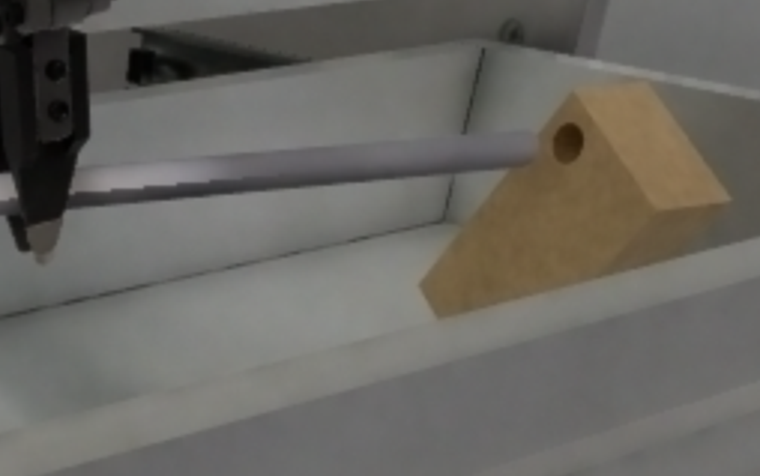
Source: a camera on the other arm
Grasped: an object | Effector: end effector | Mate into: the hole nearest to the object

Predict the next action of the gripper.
Shift the object 4.6 mm to the far side. Then push it straight in.
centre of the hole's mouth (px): (567, 143)
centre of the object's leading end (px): (528, 148)
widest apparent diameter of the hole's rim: 42 px
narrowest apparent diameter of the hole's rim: 30 px
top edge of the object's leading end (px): (529, 129)
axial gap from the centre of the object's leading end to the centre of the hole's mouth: 20.1 mm
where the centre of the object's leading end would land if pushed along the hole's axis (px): (579, 142)
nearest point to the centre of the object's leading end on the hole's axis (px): (516, 149)
